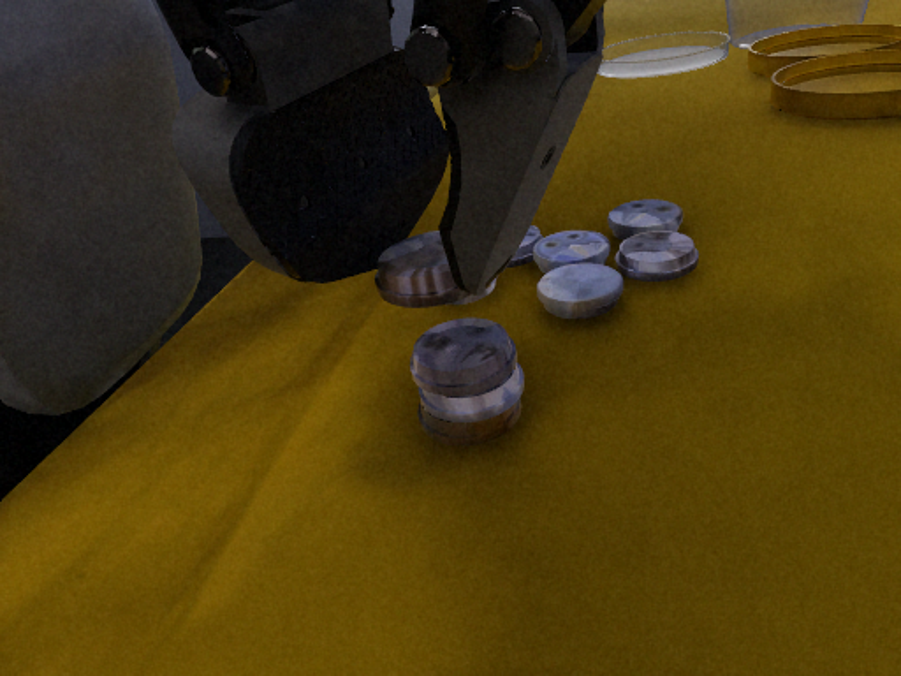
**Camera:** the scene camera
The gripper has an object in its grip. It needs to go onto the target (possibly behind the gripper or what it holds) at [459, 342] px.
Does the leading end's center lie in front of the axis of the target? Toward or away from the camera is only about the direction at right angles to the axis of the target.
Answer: yes
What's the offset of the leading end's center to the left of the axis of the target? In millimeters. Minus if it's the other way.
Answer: 2.4
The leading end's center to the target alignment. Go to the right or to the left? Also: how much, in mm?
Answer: 2.4 mm right
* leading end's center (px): (436, 279)
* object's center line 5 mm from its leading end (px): (432, 258)
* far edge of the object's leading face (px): (432, 255)
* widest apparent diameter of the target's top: 97 px
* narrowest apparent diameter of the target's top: 51 px
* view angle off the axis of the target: 58°
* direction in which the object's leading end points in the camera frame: [0.18, 0.84, 0.51]
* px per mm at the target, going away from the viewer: 2.2
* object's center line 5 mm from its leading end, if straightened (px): (432, 258)
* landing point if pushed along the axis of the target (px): (452, 355)
